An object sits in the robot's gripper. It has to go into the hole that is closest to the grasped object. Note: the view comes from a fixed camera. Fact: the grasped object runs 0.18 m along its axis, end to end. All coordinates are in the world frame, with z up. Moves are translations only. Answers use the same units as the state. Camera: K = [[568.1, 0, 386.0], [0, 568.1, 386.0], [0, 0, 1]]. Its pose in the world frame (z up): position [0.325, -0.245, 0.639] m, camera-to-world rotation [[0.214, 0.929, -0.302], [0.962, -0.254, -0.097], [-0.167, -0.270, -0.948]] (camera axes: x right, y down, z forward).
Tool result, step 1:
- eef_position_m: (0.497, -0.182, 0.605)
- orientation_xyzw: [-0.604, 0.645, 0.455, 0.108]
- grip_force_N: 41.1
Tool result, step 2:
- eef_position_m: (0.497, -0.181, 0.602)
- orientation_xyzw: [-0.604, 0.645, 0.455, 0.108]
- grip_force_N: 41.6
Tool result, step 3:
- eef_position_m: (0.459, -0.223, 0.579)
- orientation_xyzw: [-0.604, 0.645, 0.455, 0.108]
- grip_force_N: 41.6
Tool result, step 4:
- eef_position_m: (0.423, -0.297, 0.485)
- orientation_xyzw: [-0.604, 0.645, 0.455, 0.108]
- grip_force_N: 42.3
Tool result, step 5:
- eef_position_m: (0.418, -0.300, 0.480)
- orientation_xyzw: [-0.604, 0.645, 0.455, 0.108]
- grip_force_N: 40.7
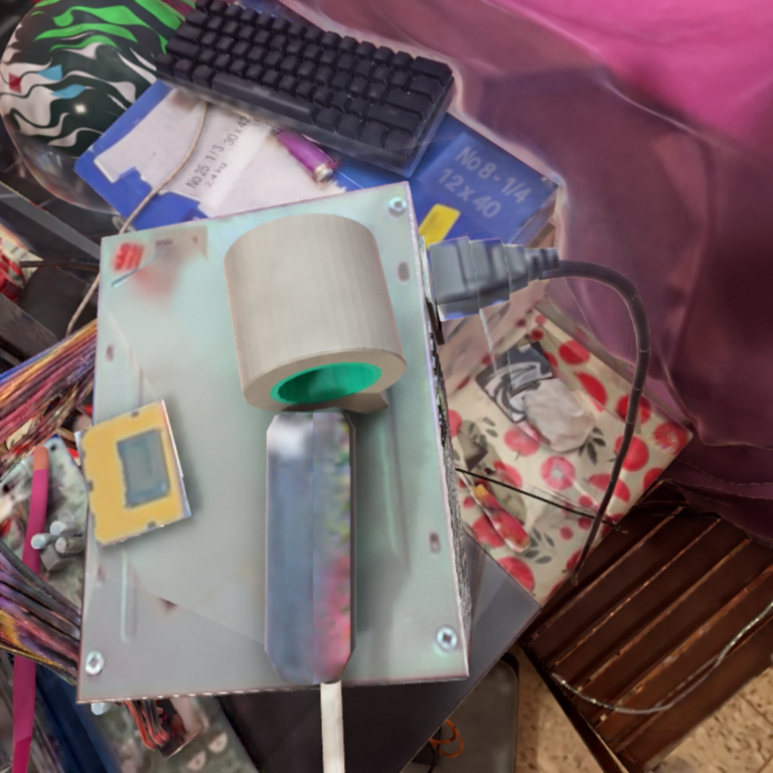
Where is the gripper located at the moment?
(0.418, -0.300, 0.480)

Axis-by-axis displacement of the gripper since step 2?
(-0.079, -0.119, -0.122)
